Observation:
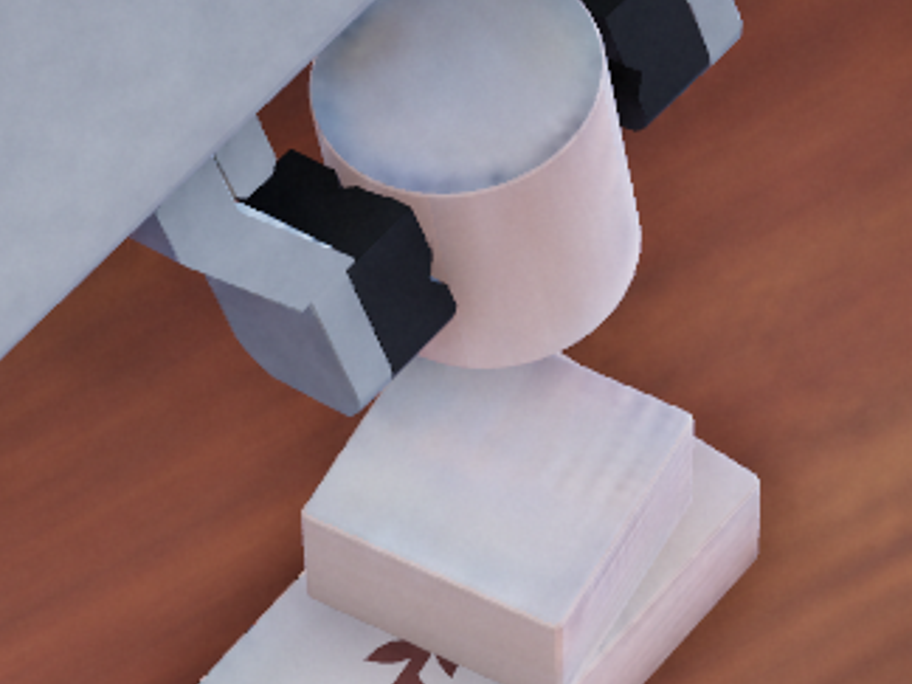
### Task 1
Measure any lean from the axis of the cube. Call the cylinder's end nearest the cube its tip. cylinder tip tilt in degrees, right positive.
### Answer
7

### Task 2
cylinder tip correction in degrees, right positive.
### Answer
-7

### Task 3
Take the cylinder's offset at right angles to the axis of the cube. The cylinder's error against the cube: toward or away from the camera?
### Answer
Away

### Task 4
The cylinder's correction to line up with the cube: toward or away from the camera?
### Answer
Toward
